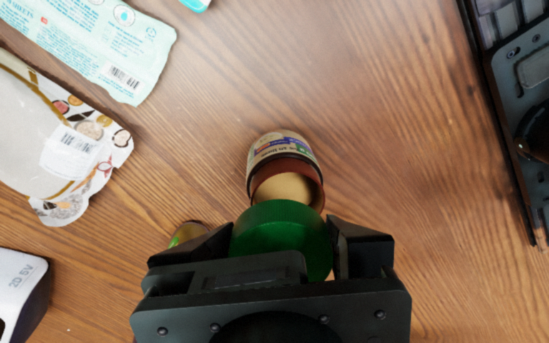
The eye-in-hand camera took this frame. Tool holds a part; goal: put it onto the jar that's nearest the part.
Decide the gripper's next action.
Tilt the part's back end 4° right, pivoting on its leading end. Shift the part 10.2 mm right and 7.8 mm closer to the camera. Then guide it straight on.
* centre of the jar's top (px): (288, 203)
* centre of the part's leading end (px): (279, 238)
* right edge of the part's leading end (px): (328, 233)
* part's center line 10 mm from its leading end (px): (280, 249)
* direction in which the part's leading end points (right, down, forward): [0.00, -0.48, 0.88]
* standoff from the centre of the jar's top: 29.4 mm
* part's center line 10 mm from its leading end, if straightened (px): (281, 249)
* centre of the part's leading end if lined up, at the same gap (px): (292, 228)
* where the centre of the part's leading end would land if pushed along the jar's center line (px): (276, 213)
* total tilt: 4°
